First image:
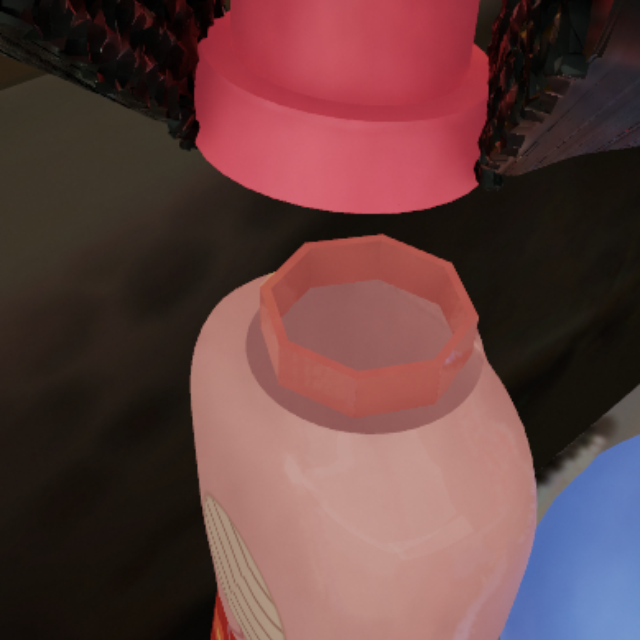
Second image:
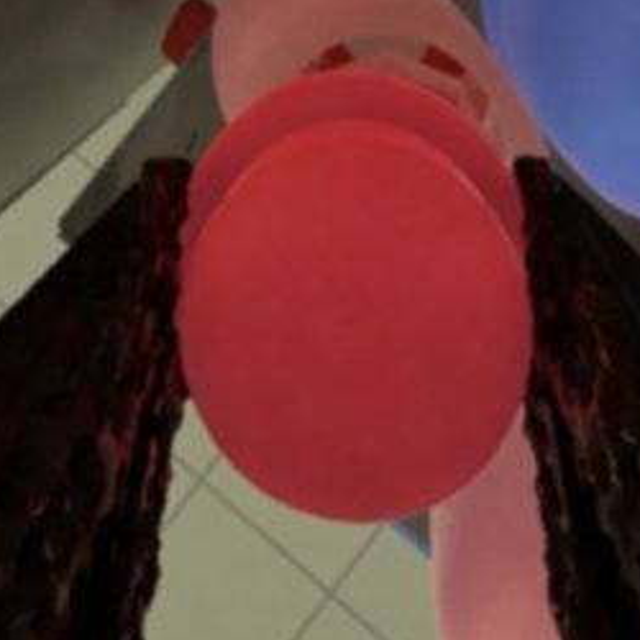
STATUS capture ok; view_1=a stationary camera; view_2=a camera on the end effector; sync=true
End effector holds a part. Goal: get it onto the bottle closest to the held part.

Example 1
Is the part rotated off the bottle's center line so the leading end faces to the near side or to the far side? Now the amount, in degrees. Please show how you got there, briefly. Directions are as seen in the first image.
If it were straight, the part would be seen about 56° from end-on
It's seen about 63° from end-on
Its tail end leans 63 - 56 = 7° to the far side, so its leading end points to the near side
Answer: Near side, 7 degrees
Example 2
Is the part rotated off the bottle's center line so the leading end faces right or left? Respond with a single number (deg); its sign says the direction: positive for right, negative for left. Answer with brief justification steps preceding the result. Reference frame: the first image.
Leading end at (345, 137)
10 mm back along its center line: (351, 60)
If it were straight, that would be at (349, 65)
The difference has a component of 1.8 px right
At about 8.63 px/mm, that's 1.8 / 8.63 = 0.2 mm
Its tail end leans asin(0.2 / 10) = 1° that way, so its leading end points left
Answer: -1
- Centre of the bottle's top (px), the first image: (370, 301)
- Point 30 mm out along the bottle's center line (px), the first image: (384, 118)
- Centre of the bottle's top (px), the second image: (386, 171)
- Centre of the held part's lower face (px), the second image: (352, 243)
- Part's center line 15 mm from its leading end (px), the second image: (353, 283)
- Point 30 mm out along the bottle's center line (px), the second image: (396, 258)
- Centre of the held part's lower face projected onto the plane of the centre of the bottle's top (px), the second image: (353, 170)
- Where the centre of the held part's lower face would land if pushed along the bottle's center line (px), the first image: (337, 296)
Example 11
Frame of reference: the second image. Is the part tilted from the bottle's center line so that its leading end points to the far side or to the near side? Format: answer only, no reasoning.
Far side
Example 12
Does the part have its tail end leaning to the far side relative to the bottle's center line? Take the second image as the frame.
No
